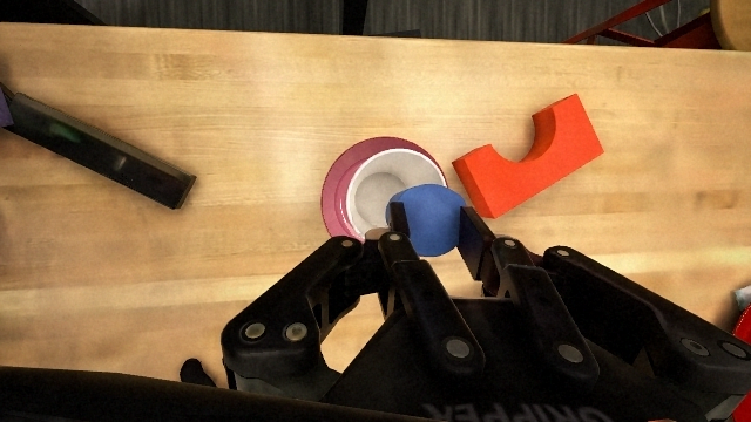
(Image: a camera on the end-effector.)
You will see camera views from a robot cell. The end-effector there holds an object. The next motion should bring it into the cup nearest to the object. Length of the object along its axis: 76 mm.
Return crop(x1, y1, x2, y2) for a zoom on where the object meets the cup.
crop(270, 90, 490, 310)
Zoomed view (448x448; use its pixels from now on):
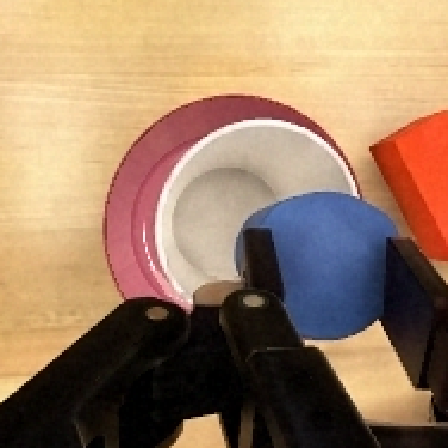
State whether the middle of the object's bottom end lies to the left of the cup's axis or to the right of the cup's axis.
Right
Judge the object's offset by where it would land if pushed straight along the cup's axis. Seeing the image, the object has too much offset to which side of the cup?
The right
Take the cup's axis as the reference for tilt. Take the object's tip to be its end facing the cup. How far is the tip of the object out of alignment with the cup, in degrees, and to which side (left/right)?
5 degrees, right
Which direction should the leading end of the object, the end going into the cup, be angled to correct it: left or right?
left
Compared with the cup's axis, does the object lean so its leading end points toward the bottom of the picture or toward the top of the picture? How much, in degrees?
1° down
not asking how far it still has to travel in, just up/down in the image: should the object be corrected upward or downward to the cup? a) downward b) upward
b
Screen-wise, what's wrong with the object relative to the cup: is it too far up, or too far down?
It's too far down on the screen.
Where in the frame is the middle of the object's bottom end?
(287, 254)
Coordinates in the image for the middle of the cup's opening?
(260, 223)
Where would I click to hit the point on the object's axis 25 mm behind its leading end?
(299, 257)
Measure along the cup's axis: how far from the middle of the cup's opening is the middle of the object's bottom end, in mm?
Unclear when looking along the axis: roughly 0 to 14 mm. A side view would help.
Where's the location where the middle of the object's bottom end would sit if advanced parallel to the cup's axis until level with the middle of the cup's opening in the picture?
(284, 253)
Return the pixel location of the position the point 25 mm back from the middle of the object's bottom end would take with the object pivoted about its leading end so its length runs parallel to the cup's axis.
(305, 258)
